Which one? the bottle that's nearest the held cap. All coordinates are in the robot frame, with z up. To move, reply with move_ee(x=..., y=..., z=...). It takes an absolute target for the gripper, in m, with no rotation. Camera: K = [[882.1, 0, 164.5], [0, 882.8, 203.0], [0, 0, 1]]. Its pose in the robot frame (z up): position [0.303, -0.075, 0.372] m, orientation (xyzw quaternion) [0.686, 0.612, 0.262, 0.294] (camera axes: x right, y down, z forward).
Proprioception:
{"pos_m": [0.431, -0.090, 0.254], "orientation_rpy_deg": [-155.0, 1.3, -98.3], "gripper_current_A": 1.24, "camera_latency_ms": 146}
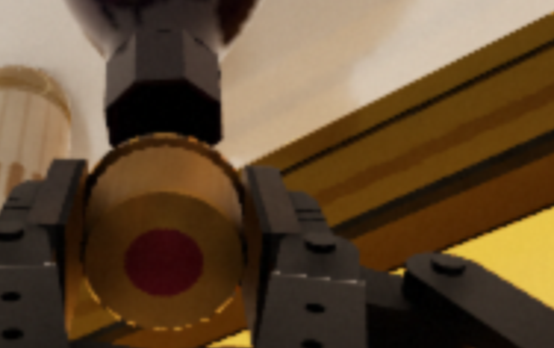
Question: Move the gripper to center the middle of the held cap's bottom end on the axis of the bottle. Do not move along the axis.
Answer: move_ee(x=0.427, y=-0.089, z=0.254)
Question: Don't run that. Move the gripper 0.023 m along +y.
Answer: move_ee(x=0.431, y=-0.067, z=0.254)
